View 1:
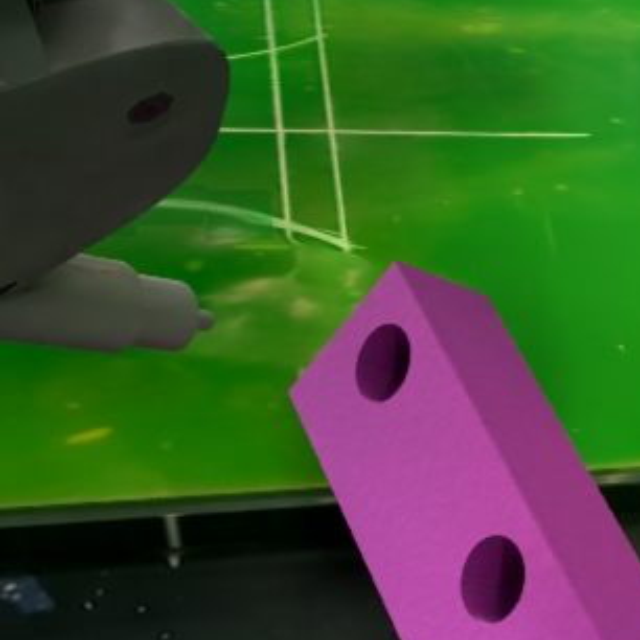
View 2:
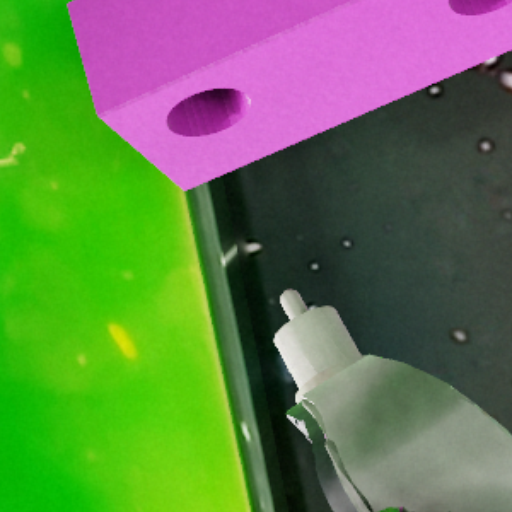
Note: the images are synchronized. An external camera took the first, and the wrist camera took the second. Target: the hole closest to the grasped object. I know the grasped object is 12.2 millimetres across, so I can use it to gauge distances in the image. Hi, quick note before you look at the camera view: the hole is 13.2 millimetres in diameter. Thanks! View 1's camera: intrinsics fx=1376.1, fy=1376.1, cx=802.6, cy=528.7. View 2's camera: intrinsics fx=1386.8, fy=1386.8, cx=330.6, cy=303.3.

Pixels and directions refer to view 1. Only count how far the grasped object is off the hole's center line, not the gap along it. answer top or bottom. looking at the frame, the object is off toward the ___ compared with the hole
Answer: bottom
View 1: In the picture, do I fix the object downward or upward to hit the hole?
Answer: Fix it upward in the picture.
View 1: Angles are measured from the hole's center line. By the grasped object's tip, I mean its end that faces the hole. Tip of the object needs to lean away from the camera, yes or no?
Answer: No
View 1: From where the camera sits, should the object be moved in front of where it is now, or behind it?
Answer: behind
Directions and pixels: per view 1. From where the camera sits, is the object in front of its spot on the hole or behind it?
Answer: in front
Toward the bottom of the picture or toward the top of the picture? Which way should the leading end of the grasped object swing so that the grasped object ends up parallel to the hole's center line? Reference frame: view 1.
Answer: Down
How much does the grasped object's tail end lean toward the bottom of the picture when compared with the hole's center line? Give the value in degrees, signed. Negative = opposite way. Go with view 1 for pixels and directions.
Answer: +7
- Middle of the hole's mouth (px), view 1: (382, 363)
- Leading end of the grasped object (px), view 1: (212, 321)
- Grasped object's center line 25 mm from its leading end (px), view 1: (43, 297)
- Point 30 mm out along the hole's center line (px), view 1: (217, 311)
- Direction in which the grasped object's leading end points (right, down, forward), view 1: [0.47, -0.01, 0.88]
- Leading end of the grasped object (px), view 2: (285, 290)
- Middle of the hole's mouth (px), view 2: (208, 112)
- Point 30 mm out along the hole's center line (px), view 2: (261, 287)
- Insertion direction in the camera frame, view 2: [-0.29, -0.89, 0.35]
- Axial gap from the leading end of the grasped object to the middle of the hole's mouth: 32 mm
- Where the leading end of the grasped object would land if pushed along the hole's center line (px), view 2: (227, 103)
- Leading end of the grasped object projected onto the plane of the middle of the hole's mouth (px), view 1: (390, 376)
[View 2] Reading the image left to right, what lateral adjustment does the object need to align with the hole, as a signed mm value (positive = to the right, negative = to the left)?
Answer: -3 mm
